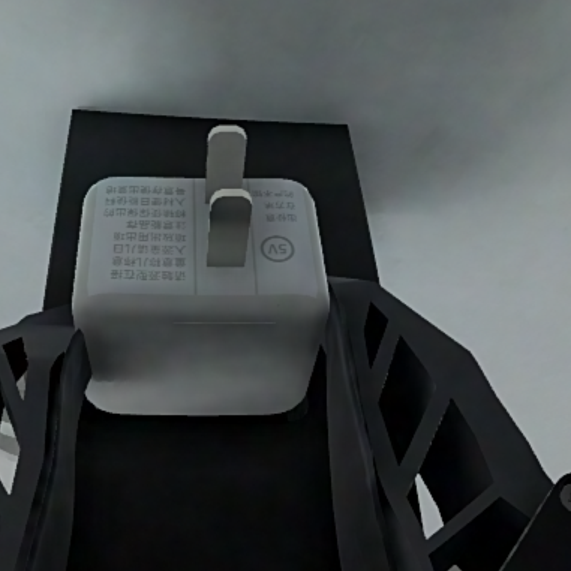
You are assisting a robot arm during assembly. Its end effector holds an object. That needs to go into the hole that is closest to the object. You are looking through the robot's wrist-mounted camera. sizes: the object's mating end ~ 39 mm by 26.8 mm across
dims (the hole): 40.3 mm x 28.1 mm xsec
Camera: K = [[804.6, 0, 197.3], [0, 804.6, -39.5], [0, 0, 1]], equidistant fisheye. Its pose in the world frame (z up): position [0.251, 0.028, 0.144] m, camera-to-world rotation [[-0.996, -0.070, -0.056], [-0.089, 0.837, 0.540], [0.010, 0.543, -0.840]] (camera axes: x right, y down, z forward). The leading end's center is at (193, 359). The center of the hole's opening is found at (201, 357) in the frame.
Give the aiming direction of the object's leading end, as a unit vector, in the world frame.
[-0.05, 1.00, 0.03]
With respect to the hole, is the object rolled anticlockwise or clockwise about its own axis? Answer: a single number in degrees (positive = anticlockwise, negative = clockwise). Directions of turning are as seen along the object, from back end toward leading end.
0
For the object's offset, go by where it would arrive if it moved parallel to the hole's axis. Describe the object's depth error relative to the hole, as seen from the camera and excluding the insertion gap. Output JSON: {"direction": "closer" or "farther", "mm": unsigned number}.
{"direction": "closer", "mm": 3.3}
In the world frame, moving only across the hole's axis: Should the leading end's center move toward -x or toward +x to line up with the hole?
-x
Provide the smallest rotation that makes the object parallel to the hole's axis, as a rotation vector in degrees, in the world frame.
[-2, 0, -3]
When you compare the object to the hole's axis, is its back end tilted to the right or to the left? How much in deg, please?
Left, 3°
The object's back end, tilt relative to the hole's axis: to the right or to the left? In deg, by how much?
Left, 3°
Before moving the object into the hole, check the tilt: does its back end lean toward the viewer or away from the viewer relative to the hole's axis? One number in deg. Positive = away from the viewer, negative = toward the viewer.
1
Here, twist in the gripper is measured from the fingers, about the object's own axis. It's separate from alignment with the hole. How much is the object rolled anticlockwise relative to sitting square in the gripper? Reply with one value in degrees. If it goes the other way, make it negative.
-1
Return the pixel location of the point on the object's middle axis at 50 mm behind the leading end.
(205, 182)
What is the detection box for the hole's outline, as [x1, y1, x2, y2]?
[92, 293, 309, 420]
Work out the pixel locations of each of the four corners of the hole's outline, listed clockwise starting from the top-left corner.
(102, 293), (297, 300), (309, 420), (92, 415)
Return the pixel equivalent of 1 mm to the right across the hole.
5.2
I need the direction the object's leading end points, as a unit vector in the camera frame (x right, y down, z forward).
[-0.04, 0.86, 0.51]
